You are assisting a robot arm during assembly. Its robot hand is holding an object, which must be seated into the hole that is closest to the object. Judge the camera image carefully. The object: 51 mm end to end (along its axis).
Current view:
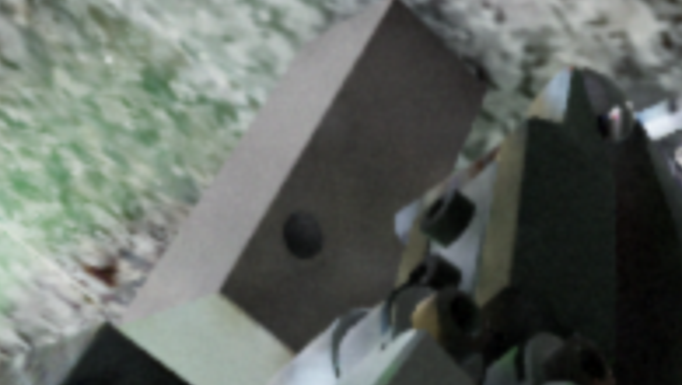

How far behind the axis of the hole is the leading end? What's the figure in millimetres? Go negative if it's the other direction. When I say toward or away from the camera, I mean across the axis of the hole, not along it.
10.9

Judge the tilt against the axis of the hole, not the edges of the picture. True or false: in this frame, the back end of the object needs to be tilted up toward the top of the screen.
False

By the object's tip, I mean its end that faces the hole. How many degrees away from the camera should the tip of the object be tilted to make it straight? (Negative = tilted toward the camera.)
-2°

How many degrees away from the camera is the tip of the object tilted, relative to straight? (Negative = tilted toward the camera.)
2°

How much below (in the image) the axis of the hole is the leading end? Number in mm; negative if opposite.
5.1
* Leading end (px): [410, 229]
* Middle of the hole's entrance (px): [303, 234]
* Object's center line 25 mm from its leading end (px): [502, 169]
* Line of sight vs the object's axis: 42°
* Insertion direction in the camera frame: [-0.72, 0.36, 0.59]
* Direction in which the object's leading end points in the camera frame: [-0.63, 0.51, 0.58]
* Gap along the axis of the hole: 13.4 mm
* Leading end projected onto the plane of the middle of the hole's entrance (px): [360, 246]
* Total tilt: 10°
